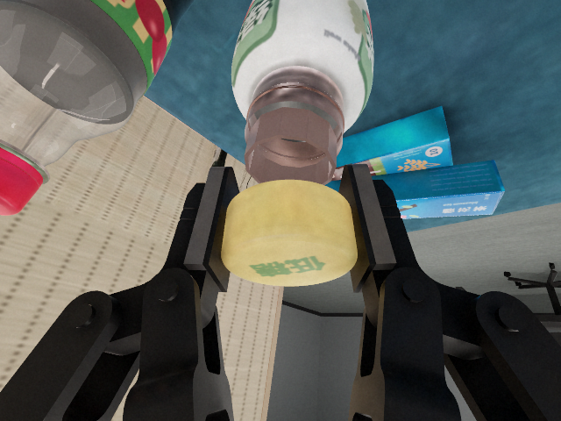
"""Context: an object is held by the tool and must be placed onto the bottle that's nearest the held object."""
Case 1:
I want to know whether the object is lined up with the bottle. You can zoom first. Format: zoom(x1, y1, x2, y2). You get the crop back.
zoom(150, 80, 380, 310)
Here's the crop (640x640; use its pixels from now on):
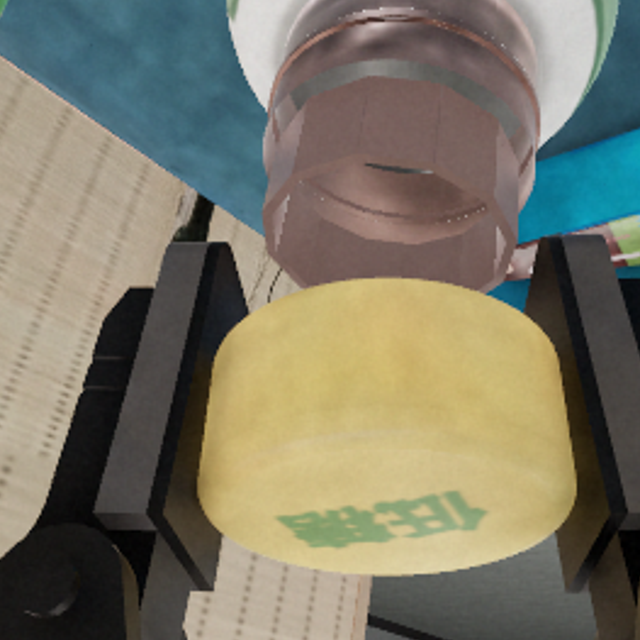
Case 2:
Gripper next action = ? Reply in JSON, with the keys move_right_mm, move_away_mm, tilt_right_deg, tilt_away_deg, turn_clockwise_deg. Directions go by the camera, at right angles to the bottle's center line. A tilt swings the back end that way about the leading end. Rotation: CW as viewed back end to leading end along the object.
{"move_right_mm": -2.0, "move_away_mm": 2.0, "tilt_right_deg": -6, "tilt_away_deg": 5, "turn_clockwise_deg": 0}
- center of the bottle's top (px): [386, 248]
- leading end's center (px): [385, 386]
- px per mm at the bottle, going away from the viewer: 4.6
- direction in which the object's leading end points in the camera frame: [0.01, -0.83, 0.55]
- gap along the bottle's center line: 21.9 mm
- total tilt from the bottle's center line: 7.9°
